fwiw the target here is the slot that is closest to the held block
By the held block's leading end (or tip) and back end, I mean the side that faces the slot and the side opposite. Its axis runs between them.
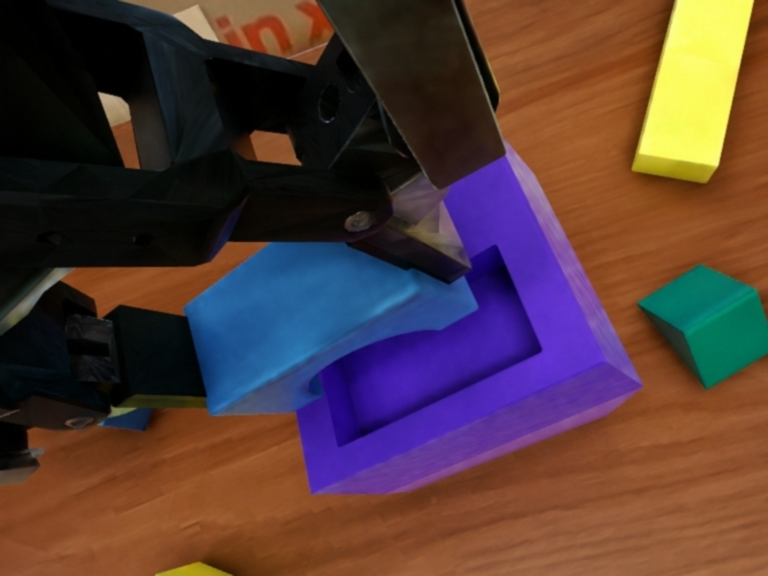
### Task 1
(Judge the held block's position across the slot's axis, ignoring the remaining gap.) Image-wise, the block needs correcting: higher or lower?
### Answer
Lower

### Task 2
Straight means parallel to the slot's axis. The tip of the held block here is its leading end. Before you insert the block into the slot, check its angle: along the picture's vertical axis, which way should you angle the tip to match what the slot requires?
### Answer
Down

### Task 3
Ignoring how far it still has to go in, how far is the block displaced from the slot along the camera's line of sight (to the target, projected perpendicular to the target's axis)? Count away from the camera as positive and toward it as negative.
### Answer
+12.5 mm

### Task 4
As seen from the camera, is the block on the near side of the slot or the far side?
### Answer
far

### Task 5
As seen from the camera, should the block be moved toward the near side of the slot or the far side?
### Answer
near

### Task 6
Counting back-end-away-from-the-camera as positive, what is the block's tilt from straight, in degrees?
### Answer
-6.3 degrees

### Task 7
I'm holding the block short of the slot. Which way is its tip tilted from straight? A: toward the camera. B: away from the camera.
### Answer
B
